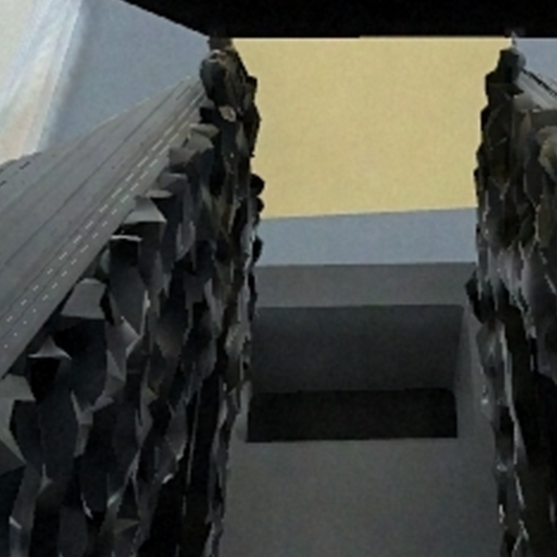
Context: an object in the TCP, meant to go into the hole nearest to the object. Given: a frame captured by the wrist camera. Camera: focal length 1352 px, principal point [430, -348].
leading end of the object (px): [363, 161]
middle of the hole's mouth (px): [356, 370]
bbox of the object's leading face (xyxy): [235, 104, 494, 225]
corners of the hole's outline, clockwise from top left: [243, 307], [467, 303], [476, 437], [234, 443]
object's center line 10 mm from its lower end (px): [365, 79]
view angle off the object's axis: 38°
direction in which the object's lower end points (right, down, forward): [-0.05, 0.86, 0.51]
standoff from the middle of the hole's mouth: 34.6 mm
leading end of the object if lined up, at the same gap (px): [364, 178]
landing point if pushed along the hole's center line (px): [355, 354]

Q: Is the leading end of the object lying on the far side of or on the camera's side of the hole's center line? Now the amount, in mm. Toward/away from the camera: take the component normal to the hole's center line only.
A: 1.5 mm to the far side

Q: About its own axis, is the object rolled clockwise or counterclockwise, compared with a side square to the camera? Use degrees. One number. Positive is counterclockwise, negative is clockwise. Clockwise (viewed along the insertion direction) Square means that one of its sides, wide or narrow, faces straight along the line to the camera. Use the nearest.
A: 5

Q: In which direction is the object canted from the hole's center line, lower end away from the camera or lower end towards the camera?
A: towards

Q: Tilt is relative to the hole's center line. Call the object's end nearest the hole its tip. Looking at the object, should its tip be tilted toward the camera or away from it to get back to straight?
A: away

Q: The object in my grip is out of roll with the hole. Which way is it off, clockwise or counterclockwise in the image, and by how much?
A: Counterclockwise, by 2°.

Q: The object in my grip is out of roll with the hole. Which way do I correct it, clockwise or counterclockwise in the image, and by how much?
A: Clockwise, by 2°.

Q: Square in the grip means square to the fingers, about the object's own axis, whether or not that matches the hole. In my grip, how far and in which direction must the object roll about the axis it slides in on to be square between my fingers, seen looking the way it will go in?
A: 3° clockwise

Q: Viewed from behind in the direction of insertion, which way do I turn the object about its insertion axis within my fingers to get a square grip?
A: Clockwise
